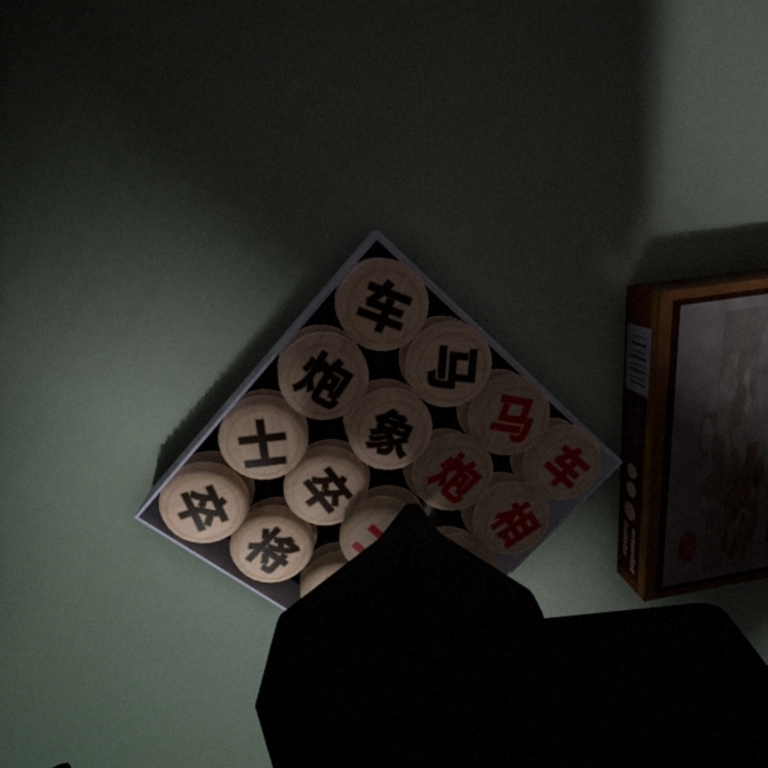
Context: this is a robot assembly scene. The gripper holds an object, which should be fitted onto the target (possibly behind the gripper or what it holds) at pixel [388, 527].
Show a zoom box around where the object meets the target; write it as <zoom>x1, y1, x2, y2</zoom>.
<zoom>310, 430, 470, 590</zoom>
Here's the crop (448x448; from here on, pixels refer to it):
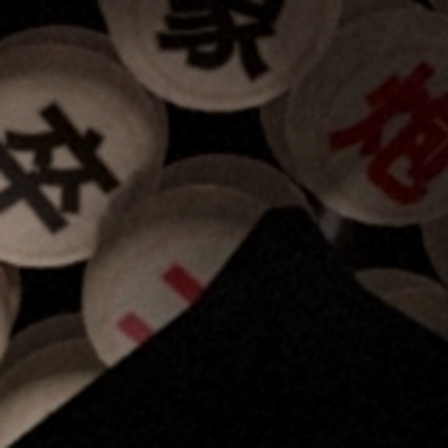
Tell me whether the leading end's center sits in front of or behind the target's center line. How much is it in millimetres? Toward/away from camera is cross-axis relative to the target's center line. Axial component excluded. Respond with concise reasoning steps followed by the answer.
Leading end at (199,276), target at (219,272)
Gap along the axis ≈ 8.2 mm
Pushed straight on, it lands at (190,239)
Its miss has a component of 40.0 px toward the viewer
Scale that way ≈ 7.16 px/mm
Offset = 40.0 / 7.16 = 5.6 mm
So: In front, 5.6 mm
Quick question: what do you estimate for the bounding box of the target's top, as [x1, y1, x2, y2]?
[117, 181, 319, 359]
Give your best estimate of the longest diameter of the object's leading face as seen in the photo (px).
217 px
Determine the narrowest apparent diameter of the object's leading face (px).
188 px
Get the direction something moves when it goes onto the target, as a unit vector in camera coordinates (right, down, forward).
[-0.14, -0.28, 0.95]
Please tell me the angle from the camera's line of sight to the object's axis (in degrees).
33°
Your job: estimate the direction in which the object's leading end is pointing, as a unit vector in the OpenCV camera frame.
[-0.05, -0.30, 0.95]
